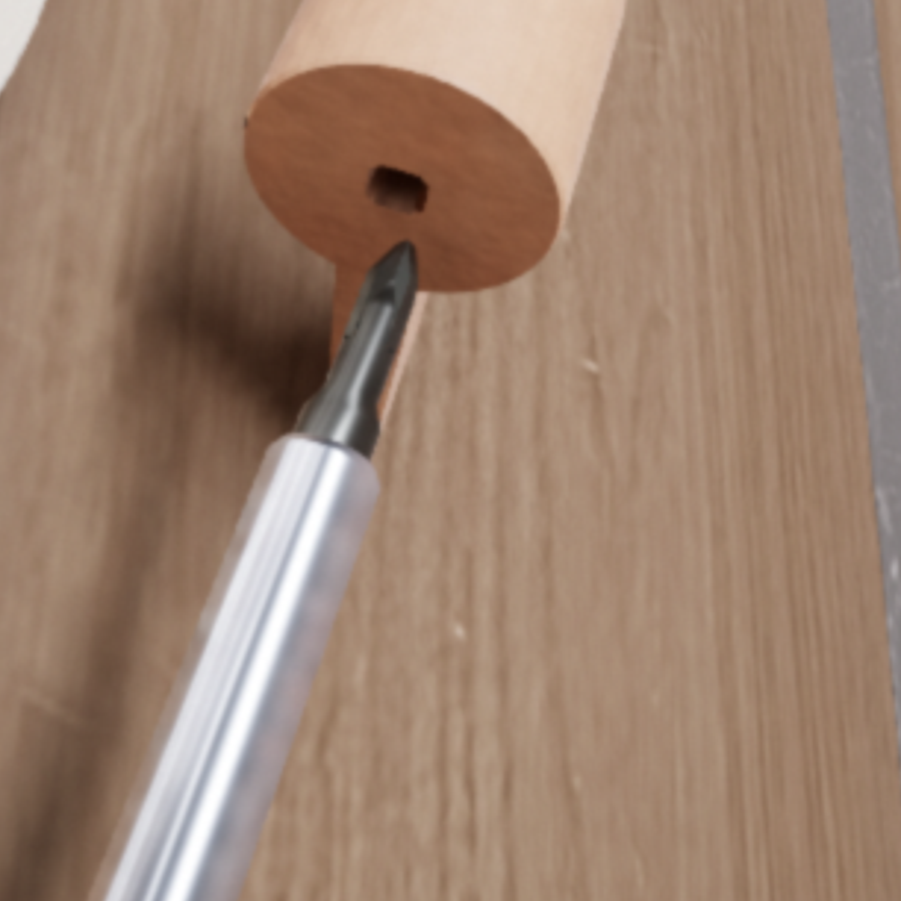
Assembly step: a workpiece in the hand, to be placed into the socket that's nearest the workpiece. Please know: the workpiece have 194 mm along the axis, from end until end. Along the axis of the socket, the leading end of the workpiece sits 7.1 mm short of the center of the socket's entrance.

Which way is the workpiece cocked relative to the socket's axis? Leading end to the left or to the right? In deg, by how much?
0°
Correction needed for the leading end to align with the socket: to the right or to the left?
Left
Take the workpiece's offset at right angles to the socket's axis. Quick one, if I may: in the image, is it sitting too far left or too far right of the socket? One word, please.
right
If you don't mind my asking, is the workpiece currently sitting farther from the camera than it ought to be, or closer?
closer
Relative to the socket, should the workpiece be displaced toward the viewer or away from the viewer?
Away from the viewer
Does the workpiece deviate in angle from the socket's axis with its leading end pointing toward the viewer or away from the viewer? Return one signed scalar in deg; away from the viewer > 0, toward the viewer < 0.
-4
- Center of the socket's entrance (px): [396, 190]
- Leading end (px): [407, 244]
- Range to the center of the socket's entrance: 9.7 cm
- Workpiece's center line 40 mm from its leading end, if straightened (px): [222, 744]
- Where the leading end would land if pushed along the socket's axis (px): [432, 177]
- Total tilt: 4°
